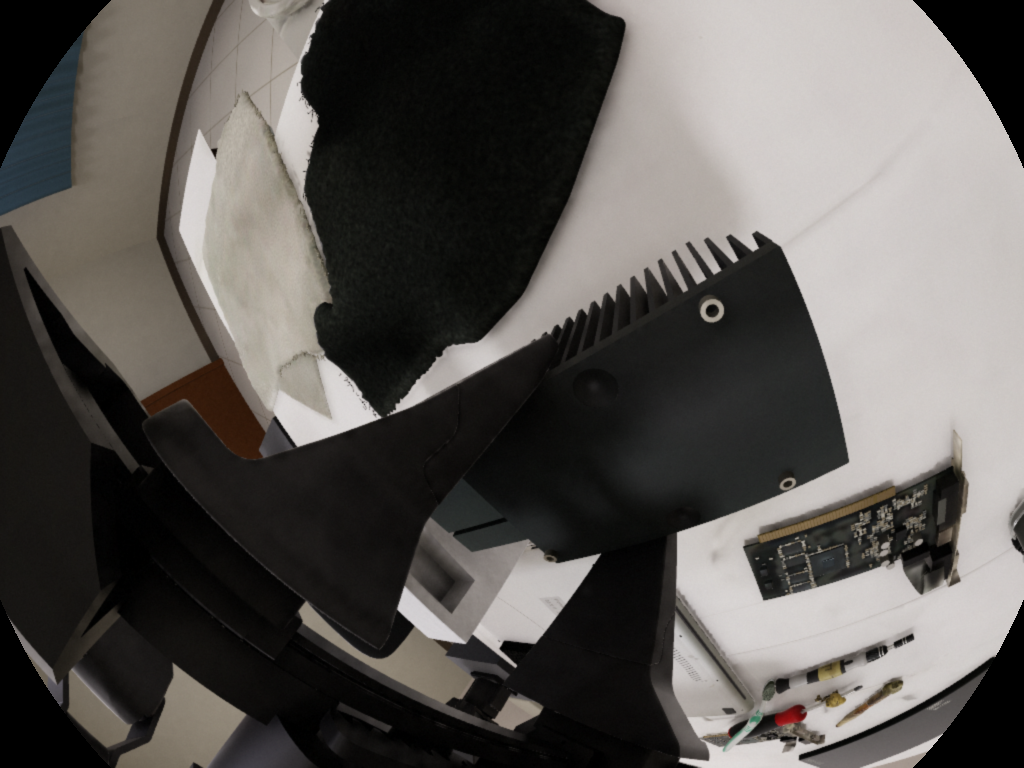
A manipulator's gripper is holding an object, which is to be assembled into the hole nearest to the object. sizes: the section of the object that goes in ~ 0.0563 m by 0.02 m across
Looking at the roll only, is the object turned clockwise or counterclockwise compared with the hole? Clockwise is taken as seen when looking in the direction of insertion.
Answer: counterclockwise
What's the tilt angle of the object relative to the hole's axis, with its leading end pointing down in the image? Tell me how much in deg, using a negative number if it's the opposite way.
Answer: +1
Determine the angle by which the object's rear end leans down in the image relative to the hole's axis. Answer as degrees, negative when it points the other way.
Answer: -1
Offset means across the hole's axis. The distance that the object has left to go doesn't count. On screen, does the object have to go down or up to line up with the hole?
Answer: Down
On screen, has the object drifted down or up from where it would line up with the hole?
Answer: Up
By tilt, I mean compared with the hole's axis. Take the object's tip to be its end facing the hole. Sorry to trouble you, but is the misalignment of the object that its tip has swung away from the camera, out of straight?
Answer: No
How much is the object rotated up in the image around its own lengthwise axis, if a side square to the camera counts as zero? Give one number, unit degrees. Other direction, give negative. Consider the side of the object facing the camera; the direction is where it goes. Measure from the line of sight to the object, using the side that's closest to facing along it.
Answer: -31
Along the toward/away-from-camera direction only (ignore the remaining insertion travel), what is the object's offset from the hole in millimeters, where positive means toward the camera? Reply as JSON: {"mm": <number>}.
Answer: {"mm": 4}
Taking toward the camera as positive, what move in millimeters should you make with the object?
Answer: -4 mm
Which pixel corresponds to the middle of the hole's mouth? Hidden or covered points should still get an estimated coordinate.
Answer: (423, 556)
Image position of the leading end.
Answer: (433, 493)
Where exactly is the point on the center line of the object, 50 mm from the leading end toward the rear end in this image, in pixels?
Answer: (525, 454)
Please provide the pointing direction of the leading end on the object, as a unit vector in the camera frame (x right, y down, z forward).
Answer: [-0.72, 0.43, 0.54]
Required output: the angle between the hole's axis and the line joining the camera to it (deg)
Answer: 31°
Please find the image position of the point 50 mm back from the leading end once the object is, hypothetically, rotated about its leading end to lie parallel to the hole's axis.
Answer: (518, 459)
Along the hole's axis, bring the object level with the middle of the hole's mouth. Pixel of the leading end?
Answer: (401, 505)
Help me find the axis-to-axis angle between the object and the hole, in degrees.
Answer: 5°
